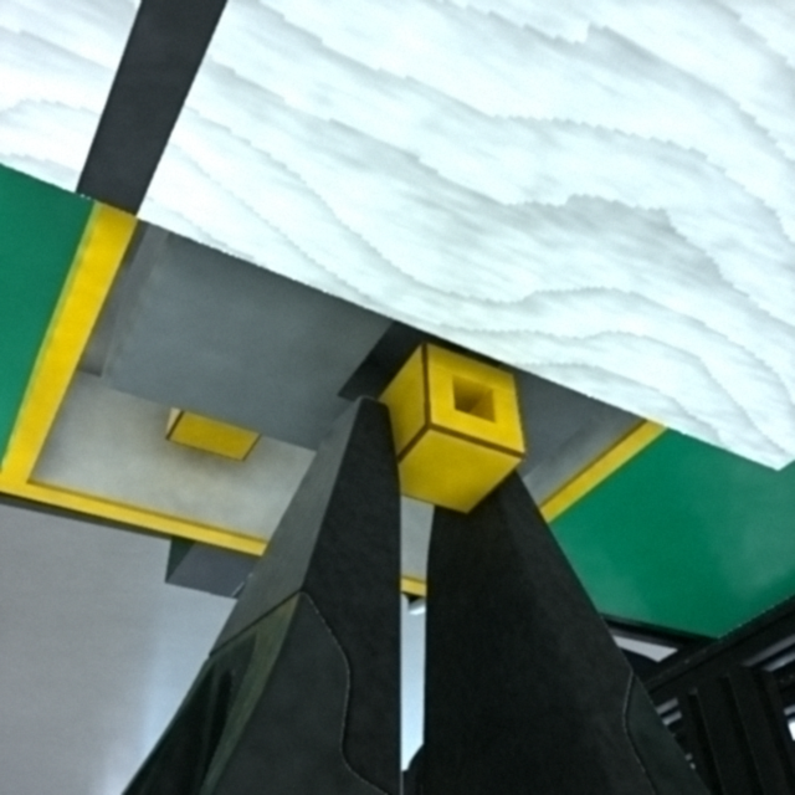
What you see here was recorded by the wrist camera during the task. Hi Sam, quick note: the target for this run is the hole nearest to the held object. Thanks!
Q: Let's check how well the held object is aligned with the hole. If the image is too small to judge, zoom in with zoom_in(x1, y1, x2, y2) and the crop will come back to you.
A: zoom_in(240, 100, 630, 490)
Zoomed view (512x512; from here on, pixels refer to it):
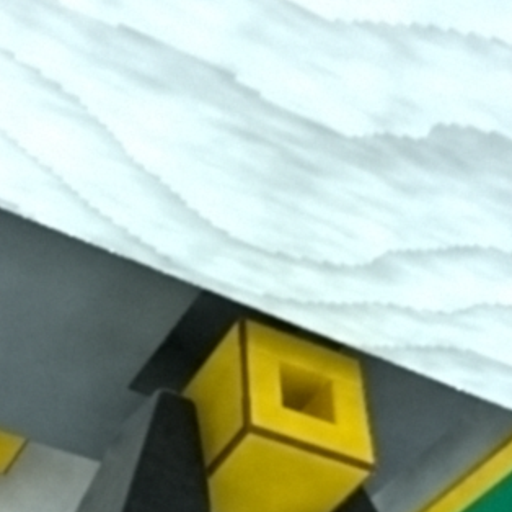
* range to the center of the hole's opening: 11.7 cm
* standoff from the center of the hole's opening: 3.8 mm
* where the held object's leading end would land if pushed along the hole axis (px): x=264, y=351
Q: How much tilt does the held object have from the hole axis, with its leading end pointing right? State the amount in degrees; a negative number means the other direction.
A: 1
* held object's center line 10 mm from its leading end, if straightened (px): x=275, y=457
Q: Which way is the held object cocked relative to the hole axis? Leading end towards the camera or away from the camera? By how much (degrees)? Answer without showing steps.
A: 0°
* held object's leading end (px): x=267, y=379
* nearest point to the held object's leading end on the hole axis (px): x=236, y=393
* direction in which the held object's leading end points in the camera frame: [-0.02, -0.75, 0.66]
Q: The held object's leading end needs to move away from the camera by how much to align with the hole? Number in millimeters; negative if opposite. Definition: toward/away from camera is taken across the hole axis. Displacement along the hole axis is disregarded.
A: 1.8
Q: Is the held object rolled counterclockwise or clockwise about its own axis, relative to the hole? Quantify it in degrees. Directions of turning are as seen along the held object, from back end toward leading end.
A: counterclockwise, 2°
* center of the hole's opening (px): x=234, y=366
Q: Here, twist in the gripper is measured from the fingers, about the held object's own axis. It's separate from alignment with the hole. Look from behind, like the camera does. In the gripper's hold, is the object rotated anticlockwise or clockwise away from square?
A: It's rotated anticlockwise by 2 degrees.
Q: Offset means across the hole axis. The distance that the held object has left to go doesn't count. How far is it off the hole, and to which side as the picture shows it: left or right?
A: 3.3 mm to the right
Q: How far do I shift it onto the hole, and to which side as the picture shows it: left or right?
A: 3.3 mm to the left
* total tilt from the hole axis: 1°
